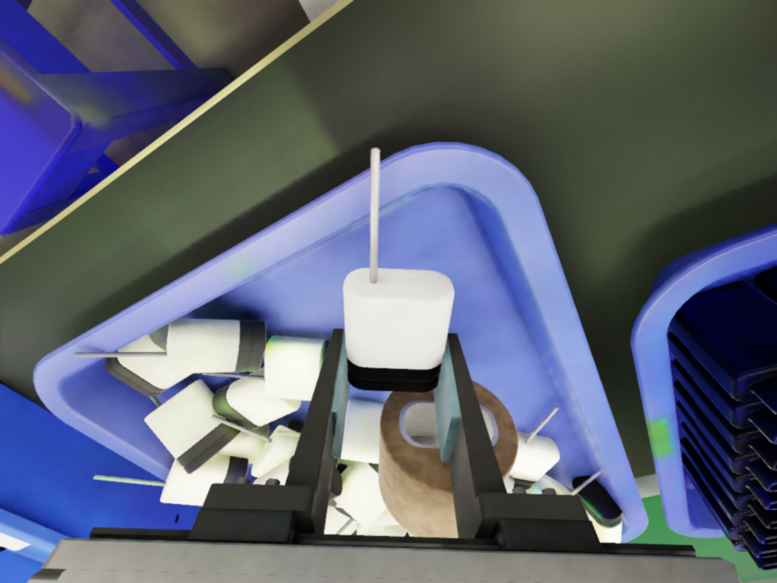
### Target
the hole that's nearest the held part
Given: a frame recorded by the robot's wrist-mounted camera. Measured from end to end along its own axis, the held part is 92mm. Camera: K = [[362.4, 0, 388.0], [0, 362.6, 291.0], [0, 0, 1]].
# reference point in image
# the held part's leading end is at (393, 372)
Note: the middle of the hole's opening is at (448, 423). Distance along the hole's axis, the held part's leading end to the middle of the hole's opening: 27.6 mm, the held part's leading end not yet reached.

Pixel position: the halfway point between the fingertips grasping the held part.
(393, 358)
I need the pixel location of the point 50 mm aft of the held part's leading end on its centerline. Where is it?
(399, 274)
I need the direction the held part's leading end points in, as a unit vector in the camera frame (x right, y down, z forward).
[-0.04, 0.82, 0.57]
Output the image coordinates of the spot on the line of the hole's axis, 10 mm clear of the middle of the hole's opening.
(451, 410)
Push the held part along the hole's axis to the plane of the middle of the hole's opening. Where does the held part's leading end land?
(390, 413)
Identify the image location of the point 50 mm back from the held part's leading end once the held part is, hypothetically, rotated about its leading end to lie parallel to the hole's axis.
(399, 274)
